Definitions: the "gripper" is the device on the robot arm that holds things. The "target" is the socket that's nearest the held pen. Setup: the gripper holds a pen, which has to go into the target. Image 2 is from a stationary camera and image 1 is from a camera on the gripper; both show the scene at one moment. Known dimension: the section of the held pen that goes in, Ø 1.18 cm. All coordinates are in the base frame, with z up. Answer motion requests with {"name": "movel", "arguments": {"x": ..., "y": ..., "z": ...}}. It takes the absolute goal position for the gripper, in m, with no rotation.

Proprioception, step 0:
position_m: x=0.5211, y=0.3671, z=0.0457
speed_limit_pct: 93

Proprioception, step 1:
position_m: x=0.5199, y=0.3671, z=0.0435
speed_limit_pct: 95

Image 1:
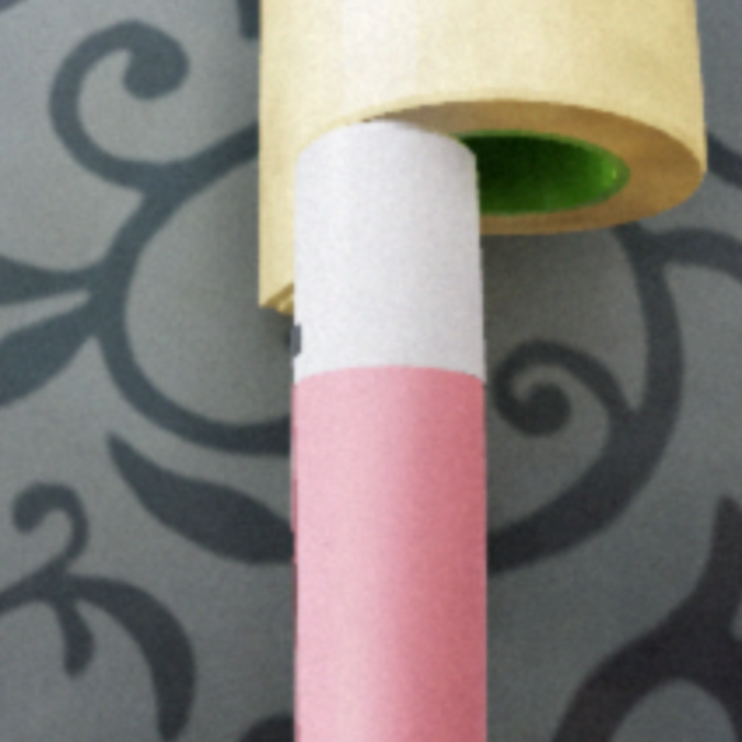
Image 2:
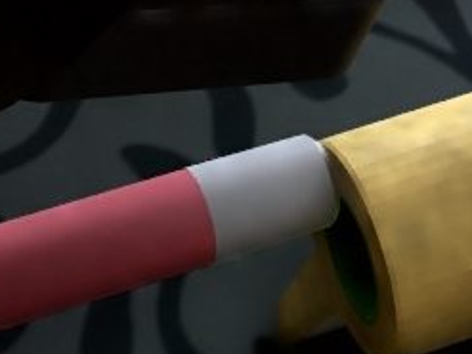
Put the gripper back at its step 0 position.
{"name": "movel", "arguments": {"x": 0.5211, "y": 0.3671, "z": 0.0457}}
